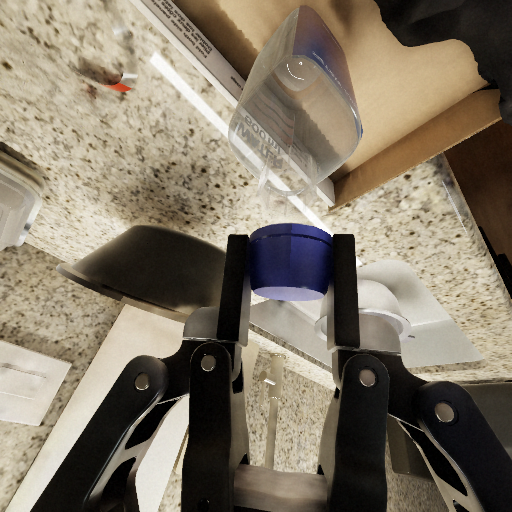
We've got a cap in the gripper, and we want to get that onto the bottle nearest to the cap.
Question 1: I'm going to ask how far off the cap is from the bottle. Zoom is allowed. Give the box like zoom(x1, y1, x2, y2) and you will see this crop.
zoom(220, 120, 420, 320)
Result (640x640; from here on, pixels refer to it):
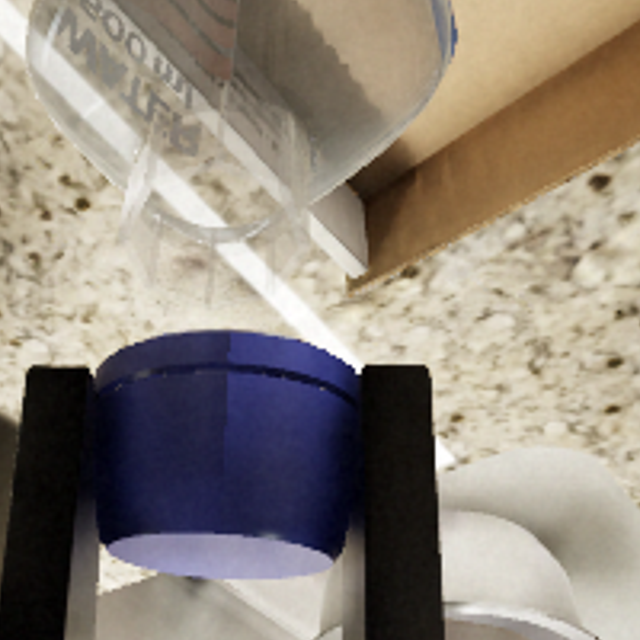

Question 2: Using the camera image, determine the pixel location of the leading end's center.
[225, 381]

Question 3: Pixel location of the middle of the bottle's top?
[212, 242]

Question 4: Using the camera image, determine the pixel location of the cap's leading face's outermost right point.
[360, 388]

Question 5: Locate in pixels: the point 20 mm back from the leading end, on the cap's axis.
[217, 545]

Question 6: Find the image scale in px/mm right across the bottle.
7.4

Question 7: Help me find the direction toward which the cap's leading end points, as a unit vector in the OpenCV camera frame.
[0.09, -0.94, 0.32]

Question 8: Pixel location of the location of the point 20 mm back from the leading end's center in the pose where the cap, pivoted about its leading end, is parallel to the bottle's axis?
[214, 522]

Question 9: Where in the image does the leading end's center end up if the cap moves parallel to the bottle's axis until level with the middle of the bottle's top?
[234, 250]

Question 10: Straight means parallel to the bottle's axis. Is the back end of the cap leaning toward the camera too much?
No

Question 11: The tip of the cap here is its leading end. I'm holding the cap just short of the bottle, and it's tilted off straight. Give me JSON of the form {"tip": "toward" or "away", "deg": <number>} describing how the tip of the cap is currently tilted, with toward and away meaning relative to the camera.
{"tip": "toward", "deg": 19}

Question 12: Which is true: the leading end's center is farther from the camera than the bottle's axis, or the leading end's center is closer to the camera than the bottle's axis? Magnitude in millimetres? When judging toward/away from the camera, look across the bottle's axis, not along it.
Farther, 1 mm

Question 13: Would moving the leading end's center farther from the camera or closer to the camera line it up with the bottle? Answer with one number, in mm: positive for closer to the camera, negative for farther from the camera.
1

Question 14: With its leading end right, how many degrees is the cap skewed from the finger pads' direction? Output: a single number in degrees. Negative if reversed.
1

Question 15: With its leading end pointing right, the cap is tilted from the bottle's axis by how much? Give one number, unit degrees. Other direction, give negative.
-2
